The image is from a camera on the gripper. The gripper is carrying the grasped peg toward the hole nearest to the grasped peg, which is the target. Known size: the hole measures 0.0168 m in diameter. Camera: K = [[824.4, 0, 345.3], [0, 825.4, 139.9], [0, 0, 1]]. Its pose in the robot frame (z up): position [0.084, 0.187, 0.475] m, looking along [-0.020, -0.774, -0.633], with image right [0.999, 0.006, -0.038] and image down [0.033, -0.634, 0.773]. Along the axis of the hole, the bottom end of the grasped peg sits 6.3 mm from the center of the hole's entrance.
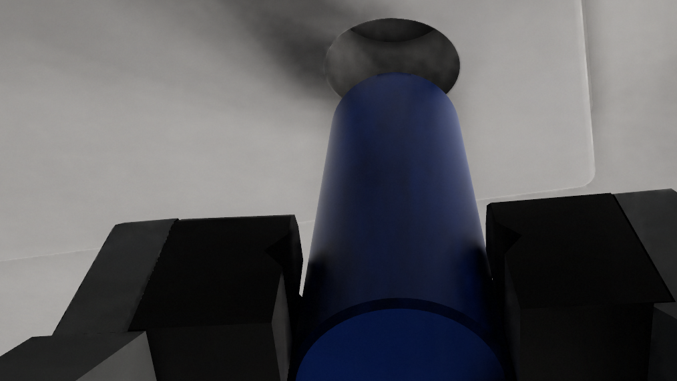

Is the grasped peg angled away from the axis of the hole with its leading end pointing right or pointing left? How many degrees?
0°

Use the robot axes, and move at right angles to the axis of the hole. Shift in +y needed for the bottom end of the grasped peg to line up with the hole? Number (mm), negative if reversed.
4.8

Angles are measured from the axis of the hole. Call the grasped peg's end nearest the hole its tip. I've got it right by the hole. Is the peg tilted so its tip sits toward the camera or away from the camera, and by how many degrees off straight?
Tip away from the camera, 27°

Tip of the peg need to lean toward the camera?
Yes

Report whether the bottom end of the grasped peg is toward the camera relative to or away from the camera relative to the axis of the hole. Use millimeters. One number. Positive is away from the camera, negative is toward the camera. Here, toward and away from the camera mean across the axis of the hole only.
4.8

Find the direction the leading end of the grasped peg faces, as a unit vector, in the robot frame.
[0.02, -0.46, -0.89]

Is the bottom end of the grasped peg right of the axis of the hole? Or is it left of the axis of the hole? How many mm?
right, 0.5 mm

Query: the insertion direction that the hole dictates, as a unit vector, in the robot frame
[0.00, 0.00, -1.00]
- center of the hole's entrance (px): (391, 69)
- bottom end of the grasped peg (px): (395, 132)
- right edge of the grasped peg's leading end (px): (459, 132)
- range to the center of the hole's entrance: 10.4 cm
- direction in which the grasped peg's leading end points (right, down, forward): [0.05, -0.39, 0.92]
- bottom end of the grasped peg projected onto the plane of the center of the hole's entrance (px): (395, 95)
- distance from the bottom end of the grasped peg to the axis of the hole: 4.8 mm
